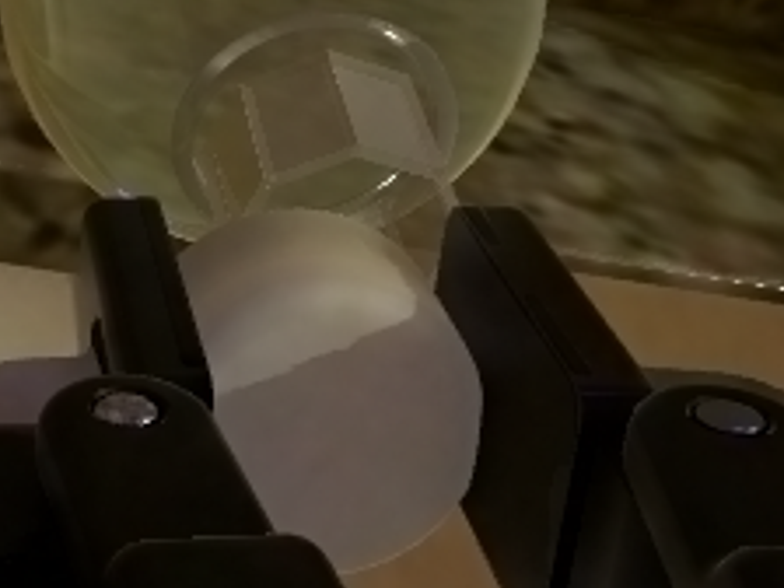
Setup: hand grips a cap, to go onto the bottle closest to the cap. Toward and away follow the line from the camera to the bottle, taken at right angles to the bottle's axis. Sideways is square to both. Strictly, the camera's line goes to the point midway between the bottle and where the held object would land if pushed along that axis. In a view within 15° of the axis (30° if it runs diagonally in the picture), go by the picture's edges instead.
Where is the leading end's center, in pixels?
(285, 351)
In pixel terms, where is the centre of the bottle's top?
(345, 244)
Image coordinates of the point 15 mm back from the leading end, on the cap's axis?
(314, 420)
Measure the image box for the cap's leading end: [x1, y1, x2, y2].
[132, 208, 441, 488]
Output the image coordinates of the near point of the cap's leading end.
(242, 215)
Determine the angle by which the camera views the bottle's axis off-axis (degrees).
40°
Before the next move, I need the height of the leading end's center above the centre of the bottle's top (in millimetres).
8 mm
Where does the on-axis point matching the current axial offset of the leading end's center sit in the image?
(362, 298)
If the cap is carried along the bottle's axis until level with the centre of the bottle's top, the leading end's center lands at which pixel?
(272, 298)
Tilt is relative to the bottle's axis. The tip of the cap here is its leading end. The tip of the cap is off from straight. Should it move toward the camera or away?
toward
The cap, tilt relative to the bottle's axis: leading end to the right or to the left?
Left
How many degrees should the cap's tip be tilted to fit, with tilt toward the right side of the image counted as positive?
4°
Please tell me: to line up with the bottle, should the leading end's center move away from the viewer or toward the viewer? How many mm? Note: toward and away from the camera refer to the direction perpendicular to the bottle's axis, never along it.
Toward, 4 mm
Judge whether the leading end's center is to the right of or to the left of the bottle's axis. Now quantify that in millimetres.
Left, 8 mm
